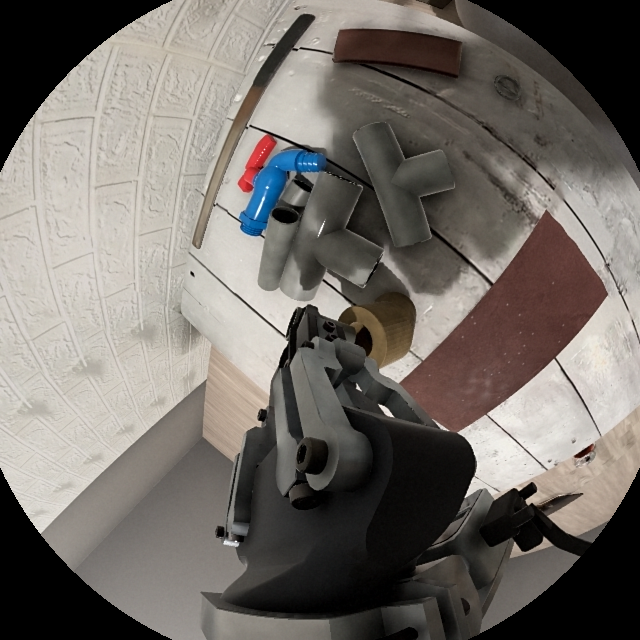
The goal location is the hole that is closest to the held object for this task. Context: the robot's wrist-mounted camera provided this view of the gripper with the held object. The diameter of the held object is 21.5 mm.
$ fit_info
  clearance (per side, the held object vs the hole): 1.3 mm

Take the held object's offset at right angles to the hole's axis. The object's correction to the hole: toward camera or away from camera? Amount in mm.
Toward camera, 2.6 mm.

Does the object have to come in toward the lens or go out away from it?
in

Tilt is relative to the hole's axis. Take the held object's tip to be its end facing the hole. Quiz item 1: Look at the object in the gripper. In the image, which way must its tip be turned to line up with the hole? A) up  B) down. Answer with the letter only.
A

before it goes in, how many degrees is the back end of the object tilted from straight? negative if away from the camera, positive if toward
-17°

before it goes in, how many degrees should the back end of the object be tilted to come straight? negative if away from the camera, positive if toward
+17°
